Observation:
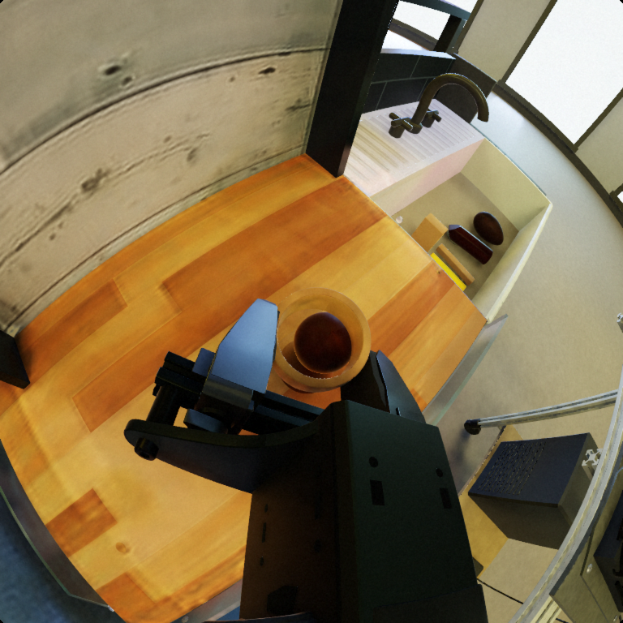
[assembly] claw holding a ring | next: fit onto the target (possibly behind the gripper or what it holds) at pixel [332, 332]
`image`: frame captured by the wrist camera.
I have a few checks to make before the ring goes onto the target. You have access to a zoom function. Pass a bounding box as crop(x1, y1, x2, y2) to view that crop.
crop(230, 300, 380, 450)
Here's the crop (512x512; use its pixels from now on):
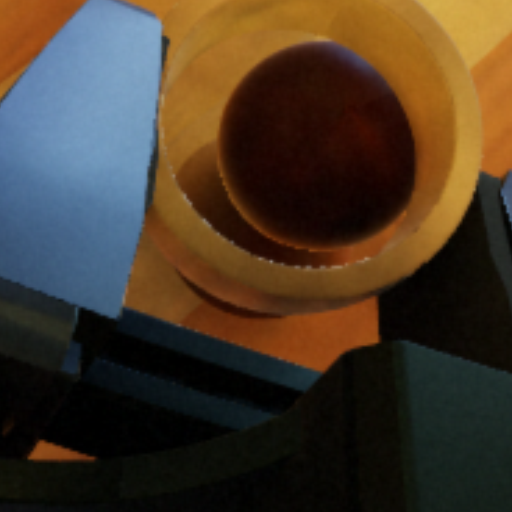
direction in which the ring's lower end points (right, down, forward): [-0.17, 0.36, 0.92]
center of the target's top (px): (350, 111)
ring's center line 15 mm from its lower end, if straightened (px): (312, 117)
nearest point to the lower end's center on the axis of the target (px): (356, 104)
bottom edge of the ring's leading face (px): (287, 316)
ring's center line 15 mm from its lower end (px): (311, 119)
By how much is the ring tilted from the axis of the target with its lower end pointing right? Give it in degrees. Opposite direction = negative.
0.5
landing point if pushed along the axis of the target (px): (282, 160)
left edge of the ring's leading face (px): (123, 145)
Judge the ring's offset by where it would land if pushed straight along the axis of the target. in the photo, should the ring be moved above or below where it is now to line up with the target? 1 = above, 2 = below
1
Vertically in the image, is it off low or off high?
Low
